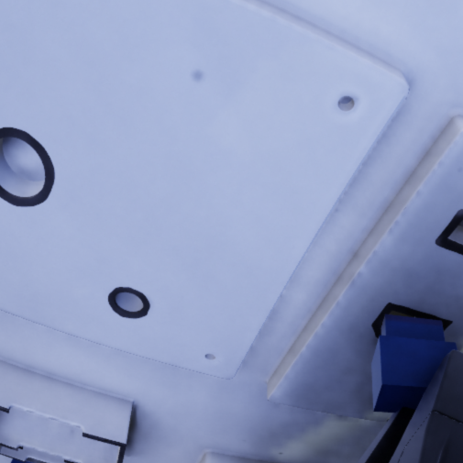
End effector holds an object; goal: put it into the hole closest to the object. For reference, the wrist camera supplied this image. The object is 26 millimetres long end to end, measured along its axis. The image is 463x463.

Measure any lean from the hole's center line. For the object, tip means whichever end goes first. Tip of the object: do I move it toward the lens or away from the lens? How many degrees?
Toward the lens, 4°

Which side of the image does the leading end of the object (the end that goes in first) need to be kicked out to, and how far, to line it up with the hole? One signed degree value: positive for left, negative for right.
6°

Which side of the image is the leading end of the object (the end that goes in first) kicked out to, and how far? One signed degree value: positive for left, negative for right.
-6°

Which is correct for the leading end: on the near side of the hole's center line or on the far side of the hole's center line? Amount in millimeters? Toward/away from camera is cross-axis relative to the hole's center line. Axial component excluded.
6.1 mm to the near side

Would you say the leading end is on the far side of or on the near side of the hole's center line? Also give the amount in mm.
6.1 mm to the near side
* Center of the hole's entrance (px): (408, 328)
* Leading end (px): (410, 326)
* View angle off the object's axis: 47 deg

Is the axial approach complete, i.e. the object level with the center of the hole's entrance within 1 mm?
No
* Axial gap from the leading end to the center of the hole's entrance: 4.6 mm
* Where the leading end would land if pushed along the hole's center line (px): (407, 315)
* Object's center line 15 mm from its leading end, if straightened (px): (421, 368)
